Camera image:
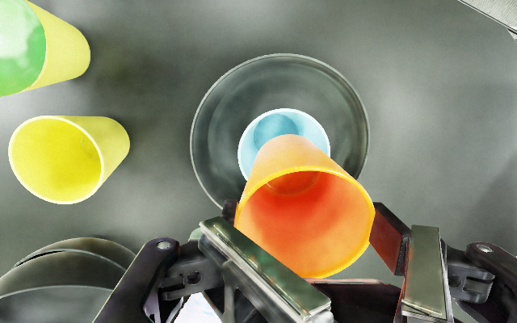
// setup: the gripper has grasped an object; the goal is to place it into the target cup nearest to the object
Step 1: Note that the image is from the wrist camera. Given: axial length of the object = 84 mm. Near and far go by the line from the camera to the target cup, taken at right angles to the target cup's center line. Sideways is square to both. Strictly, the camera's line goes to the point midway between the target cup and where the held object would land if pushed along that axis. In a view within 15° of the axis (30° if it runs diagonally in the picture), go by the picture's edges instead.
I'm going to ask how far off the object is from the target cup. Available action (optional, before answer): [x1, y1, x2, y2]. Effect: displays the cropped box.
[180, 40, 400, 260]
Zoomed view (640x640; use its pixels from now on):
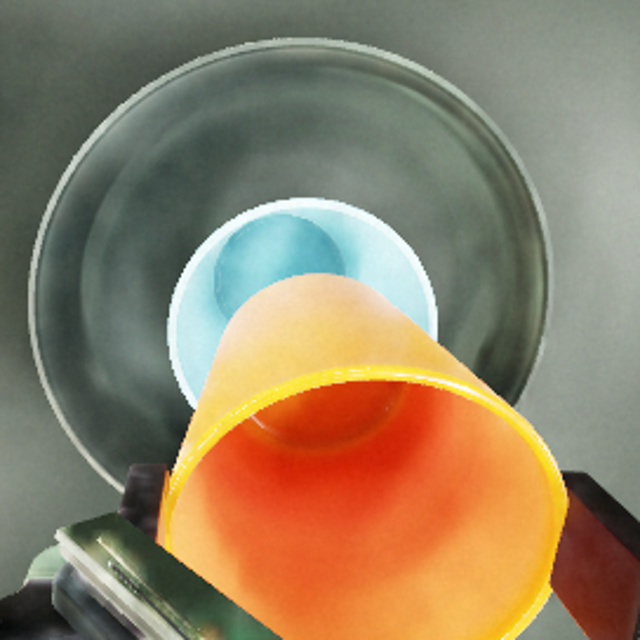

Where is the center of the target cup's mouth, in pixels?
(303, 336)

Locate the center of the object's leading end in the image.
(314, 363)

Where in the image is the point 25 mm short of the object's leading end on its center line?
(325, 405)

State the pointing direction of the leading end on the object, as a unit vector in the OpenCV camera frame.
[-0.01, -0.42, 0.91]

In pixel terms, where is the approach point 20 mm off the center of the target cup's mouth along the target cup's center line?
(311, 356)

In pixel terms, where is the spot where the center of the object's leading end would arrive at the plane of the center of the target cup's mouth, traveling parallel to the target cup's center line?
(310, 355)

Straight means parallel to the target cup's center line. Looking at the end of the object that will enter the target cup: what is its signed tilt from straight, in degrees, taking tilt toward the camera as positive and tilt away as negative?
7.1°

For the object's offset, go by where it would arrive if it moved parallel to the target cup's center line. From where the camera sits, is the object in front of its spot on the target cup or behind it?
behind

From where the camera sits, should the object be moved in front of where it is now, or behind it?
in front

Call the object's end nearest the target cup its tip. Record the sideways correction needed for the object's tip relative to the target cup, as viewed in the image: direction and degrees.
Left, 3.8°

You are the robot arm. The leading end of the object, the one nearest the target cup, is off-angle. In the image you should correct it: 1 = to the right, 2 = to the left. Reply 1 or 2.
2
